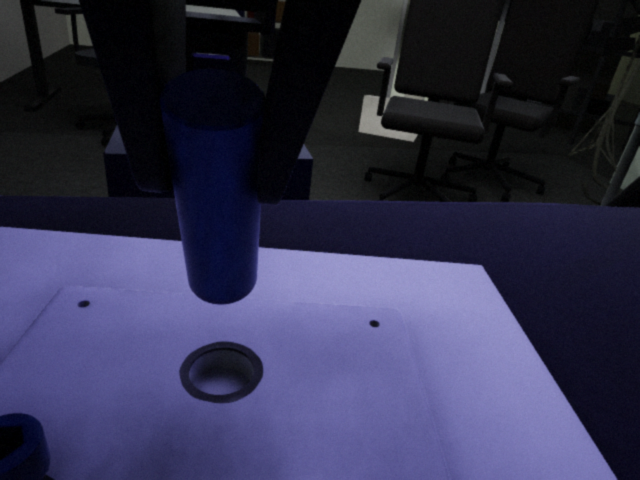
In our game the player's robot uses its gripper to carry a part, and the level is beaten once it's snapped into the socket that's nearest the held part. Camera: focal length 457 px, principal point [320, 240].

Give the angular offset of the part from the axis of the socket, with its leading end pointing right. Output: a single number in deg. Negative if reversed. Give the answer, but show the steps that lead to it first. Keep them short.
Leading end at [223, 276]
30 mm back along its center line: [218, 185]
If it were straight, that would be at [224, 155]
The difference has a component of 5.7 px left
At about 5.21 px/mm, that's 5.7 / 5.21 = 1.1 mm
Its tail end leans asin(1.1 / 30) = 2° that way, so its leading end points right
So: 2
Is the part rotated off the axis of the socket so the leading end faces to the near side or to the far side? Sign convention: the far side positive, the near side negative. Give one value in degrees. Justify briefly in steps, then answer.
If it were straight, the part would be seen about 56° from end-on
It's seen about 34° from end-on
Its tail end leans 56 - 34 = 22° to the near side, so its leading end points to the far side
So: 22
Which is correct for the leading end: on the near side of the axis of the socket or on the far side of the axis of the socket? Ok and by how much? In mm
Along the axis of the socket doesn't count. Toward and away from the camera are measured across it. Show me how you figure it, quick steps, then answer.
Leading end at [223, 276], socket at [221, 369]
Gap along the axis ≈ 29.8 mm
Pushed straight in, it lands at [222, 368]
Its miss has a component of 1.5 px to the far side
Scale that way ≈ 2.74 px/mm
Offset = 1.5 / 2.74 = 0.5 mm
So: 0.5 mm to the far side
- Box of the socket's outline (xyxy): [188, 347, 253, 394]
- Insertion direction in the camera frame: [-0.11, 0.87, 0.48]
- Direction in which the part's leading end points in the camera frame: [-0.13, 0.63, 0.77]
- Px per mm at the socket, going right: 3.8
